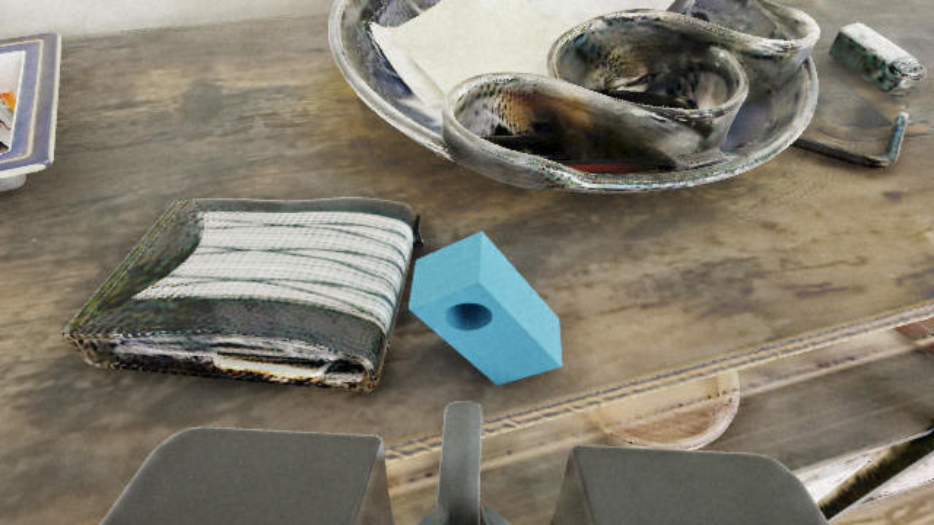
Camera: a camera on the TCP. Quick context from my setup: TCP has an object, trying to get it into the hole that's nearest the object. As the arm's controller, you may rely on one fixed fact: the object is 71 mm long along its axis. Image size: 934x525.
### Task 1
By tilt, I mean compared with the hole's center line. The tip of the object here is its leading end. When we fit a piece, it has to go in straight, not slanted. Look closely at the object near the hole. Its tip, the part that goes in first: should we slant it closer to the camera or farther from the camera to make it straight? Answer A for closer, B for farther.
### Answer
B
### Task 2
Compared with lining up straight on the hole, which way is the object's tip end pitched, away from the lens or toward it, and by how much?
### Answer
Toward the lens, 9°
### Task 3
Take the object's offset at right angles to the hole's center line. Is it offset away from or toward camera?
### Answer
Away
